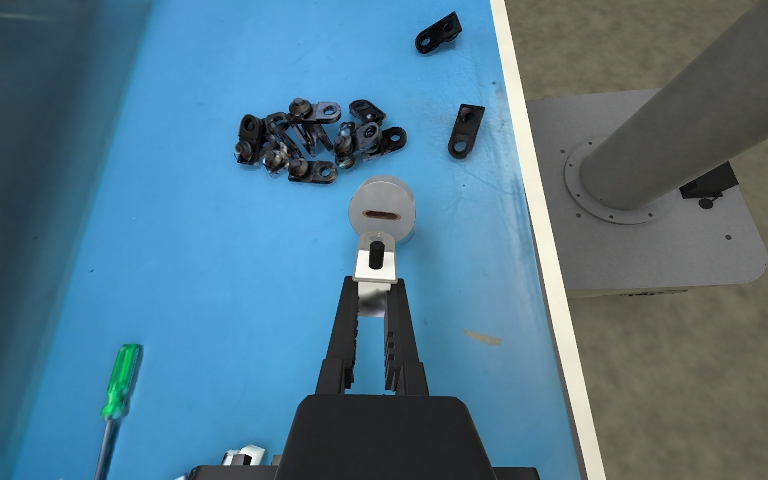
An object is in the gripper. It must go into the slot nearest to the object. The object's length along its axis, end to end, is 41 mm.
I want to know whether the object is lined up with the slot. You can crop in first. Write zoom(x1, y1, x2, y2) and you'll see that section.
zoom(320, 200, 450, 330)
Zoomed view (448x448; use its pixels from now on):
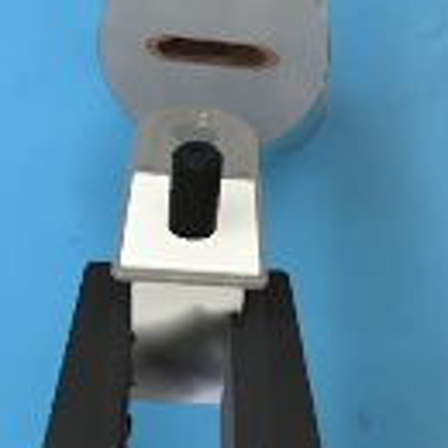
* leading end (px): [196, 108]
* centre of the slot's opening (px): [212, 52]
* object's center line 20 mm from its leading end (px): [193, 180]
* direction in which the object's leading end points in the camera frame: [0.00, -0.49, 0.87]
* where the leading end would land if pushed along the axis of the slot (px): [211, 51]
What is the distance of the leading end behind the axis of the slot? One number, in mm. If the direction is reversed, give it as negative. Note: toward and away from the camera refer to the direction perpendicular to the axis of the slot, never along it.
-0.2
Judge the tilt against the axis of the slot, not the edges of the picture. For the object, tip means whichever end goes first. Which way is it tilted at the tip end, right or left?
left
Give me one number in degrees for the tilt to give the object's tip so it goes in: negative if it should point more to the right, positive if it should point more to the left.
-5°
